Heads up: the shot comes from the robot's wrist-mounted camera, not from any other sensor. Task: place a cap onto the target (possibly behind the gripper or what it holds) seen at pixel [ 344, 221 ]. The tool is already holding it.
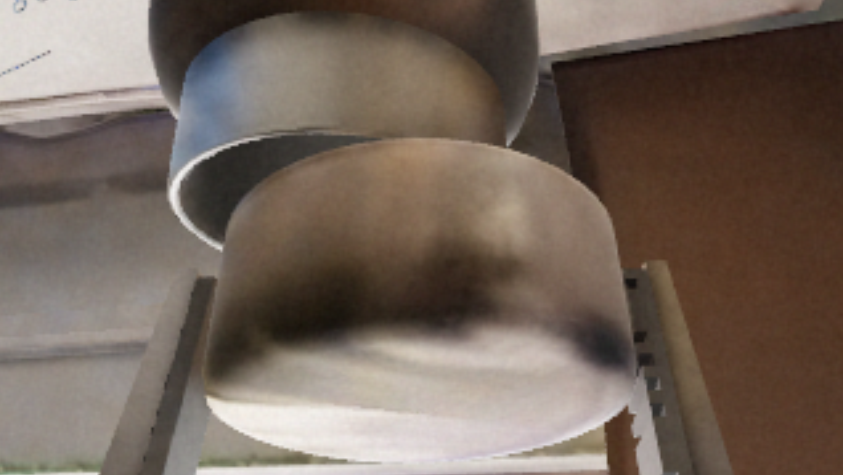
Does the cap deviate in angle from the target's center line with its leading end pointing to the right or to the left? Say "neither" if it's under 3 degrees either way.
neither

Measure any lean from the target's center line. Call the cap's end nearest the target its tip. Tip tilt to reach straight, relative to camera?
8° toward the camera.

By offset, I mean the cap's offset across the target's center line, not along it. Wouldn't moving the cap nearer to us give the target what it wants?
Yes

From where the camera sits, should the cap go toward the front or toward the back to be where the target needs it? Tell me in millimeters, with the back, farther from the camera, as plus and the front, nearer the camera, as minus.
-2 mm

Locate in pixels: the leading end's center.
[423, 265]

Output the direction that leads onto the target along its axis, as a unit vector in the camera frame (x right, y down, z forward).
[-0.02, -0.93, 0.38]

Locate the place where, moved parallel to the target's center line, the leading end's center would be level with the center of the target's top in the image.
[423, 228]

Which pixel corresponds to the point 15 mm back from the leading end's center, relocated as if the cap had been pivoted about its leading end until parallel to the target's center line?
[423, 345]

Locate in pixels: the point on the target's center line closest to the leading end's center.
[343, 259]
